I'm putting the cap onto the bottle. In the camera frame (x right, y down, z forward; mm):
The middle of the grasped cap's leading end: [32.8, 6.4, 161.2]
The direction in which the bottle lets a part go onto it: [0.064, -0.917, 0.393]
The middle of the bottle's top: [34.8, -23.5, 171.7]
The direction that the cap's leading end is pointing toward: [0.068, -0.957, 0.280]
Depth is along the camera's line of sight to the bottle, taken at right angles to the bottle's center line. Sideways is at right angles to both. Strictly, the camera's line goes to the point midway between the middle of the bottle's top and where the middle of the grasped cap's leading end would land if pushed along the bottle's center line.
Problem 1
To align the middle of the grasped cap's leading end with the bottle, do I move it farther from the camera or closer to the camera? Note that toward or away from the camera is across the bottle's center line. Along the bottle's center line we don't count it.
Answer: closer
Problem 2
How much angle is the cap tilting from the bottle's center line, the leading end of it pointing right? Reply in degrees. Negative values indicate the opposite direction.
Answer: 2
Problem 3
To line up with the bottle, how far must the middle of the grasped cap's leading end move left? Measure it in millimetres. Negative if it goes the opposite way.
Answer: 0
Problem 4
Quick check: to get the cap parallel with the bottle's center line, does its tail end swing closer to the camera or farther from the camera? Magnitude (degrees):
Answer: 7° closer
